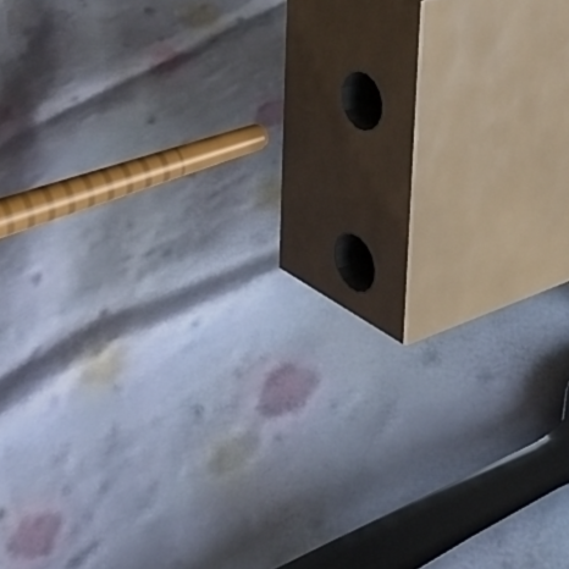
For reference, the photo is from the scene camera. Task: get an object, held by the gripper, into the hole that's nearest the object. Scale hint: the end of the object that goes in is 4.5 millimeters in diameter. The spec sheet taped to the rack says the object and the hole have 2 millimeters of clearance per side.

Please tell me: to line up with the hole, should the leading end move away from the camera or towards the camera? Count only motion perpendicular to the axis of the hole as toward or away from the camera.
towards
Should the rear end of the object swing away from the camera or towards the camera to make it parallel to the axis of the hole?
towards
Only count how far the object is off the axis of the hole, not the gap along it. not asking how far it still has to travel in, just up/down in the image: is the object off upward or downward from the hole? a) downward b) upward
a
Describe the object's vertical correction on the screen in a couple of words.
Move it up
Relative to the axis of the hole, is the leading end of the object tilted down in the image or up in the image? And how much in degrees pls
up, 4°
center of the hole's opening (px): (361, 101)
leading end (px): (265, 133)
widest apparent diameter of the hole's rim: 60 px
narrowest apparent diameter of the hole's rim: 39 px
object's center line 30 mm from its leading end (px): (69, 196)
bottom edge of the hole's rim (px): (368, 130)
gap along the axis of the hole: 14.3 mm
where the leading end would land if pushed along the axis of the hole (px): (342, 116)
